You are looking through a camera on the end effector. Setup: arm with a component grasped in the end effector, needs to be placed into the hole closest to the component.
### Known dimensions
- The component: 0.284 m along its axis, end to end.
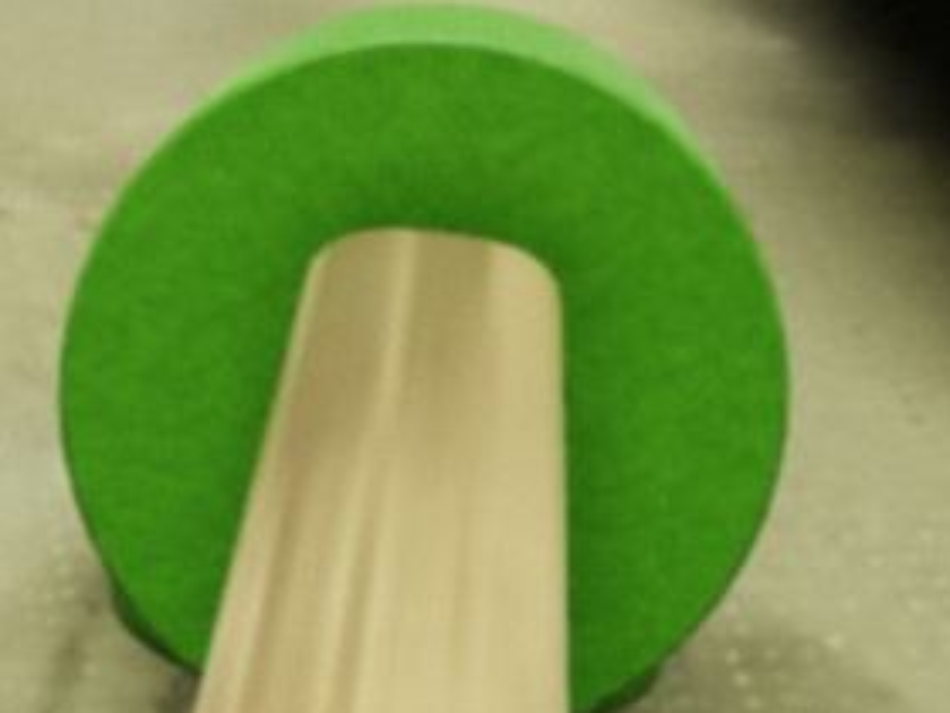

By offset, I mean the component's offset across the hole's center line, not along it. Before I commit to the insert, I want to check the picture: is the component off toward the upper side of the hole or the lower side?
It's off toward the upper side in the picture.
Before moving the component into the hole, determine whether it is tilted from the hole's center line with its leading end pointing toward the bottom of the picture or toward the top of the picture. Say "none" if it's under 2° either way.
Up
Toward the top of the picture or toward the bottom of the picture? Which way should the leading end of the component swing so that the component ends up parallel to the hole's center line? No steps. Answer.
Down
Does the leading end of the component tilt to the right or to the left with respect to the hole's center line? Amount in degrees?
Right, 1°
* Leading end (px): [428, 321]
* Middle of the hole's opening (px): [417, 418]
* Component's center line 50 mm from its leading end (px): [394, 603]
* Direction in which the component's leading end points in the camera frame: [0.11, -0.54, 0.83]
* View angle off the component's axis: 21°
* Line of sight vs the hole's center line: 15°
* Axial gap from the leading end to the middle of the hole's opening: 5 mm
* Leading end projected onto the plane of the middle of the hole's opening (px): [430, 309]
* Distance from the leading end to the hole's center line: 10 mm
